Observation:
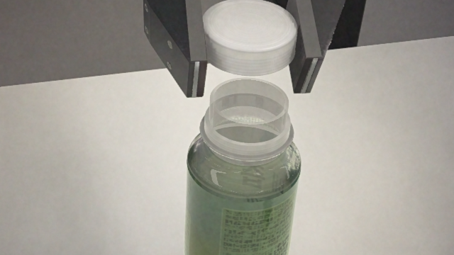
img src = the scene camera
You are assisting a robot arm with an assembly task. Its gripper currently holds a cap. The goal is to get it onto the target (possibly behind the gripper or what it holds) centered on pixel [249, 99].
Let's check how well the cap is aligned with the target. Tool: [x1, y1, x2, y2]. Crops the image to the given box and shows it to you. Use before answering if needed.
[150, 10, 320, 180]
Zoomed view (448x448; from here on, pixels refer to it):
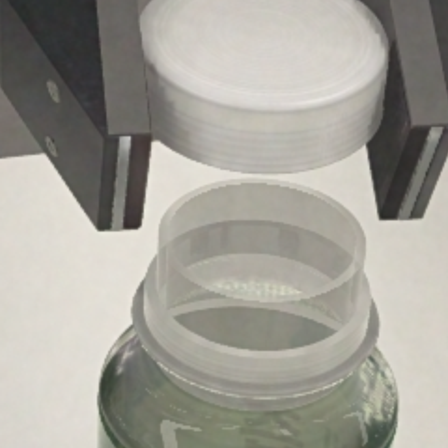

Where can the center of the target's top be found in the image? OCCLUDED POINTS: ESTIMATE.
(262, 237)

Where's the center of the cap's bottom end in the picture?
(257, 97)

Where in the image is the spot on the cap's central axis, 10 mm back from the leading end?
(261, 43)

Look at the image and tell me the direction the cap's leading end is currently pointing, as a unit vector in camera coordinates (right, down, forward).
[-0.05, 0.74, 0.67]

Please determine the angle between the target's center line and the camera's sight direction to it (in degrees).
54°

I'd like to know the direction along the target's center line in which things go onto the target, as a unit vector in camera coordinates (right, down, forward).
[-0.05, 0.78, 0.62]

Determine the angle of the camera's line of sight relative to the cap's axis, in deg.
55°

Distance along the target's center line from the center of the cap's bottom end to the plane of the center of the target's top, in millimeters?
28.5 mm

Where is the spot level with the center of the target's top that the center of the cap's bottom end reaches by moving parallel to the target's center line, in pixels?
(245, 245)

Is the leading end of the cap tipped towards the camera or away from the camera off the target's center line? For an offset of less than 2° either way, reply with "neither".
Away

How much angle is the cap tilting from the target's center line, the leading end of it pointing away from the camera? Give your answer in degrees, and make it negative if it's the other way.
3

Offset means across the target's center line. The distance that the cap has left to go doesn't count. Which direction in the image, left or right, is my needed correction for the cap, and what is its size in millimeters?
Right, 2.7 mm

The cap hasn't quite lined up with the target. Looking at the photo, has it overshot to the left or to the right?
It has overshot to the left.

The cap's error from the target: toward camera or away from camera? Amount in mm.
Toward camera, 2.7 mm.

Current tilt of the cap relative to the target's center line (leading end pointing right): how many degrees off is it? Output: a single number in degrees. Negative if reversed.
0

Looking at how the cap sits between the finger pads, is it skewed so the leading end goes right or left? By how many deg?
0°
